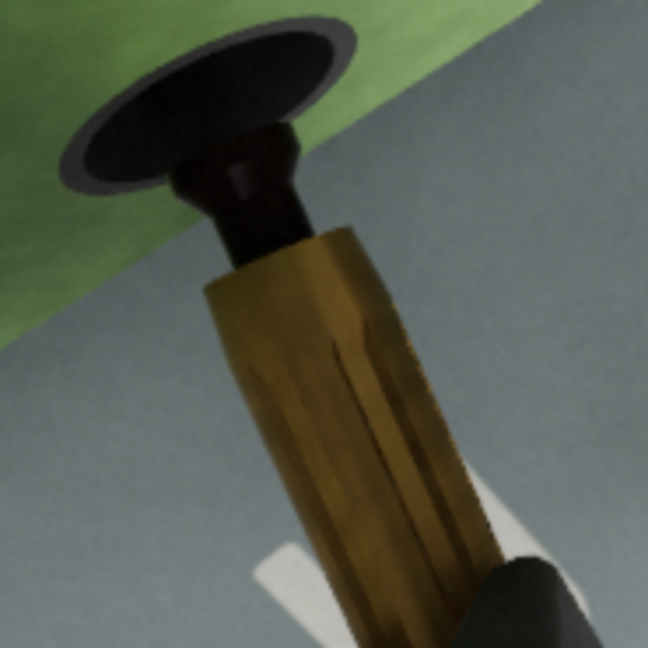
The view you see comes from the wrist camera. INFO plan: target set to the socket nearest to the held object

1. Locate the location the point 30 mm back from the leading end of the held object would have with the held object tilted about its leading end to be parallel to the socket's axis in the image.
(470, 597)
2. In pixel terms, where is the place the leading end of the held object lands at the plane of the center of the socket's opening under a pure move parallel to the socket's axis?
(208, 111)
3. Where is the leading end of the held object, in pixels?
(226, 144)
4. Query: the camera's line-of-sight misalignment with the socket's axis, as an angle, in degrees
71°
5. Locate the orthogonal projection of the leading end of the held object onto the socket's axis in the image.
(229, 144)
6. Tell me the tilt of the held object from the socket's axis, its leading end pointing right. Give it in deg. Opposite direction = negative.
4
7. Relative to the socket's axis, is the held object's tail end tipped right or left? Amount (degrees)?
Left, 4°
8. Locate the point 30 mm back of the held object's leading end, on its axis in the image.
(433, 606)
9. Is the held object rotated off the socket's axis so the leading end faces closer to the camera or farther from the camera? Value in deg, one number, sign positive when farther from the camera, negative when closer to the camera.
-9
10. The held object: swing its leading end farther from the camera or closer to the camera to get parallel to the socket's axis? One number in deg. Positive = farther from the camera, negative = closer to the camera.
9
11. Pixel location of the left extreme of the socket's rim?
(87, 173)
